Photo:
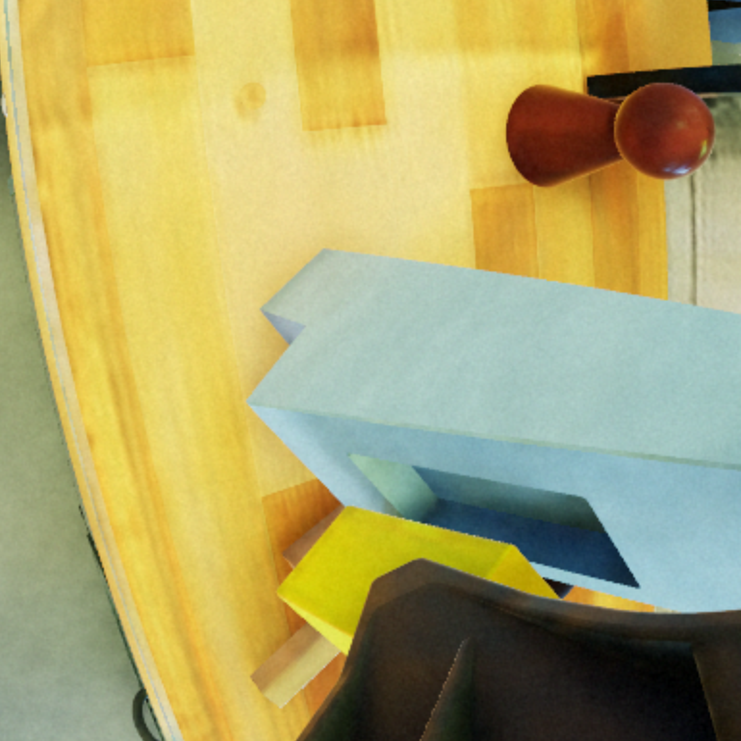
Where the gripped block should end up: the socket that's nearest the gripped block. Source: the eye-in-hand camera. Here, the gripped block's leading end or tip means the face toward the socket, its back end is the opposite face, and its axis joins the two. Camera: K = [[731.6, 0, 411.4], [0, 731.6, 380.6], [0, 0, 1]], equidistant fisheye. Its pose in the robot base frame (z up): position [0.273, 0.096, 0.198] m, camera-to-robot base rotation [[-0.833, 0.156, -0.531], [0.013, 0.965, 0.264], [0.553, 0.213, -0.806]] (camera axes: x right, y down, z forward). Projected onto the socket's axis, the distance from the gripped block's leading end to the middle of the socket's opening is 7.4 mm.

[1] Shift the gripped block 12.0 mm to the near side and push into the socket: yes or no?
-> No. Tilt the gripped block's back end 5° right, pivoting on its leading end. Twist it 10° clockwise, as seen from its back end. Then make that move, and slide it straight in.

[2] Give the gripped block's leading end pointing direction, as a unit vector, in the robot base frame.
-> [-0.82, -0.55, -0.15]

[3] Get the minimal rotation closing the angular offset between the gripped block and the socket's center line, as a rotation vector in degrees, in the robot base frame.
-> [2, -4, 3]

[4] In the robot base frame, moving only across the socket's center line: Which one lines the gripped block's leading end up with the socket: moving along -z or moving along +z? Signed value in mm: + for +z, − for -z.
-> 8.0

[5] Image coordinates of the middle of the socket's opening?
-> x=484, y=518

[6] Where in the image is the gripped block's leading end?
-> x=456, y=561

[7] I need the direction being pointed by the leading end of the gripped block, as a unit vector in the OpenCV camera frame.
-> [0.59, -0.69, 0.41]

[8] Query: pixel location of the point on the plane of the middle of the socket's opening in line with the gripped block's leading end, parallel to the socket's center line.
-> x=473, y=533

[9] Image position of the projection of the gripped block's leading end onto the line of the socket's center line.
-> x=466, y=548
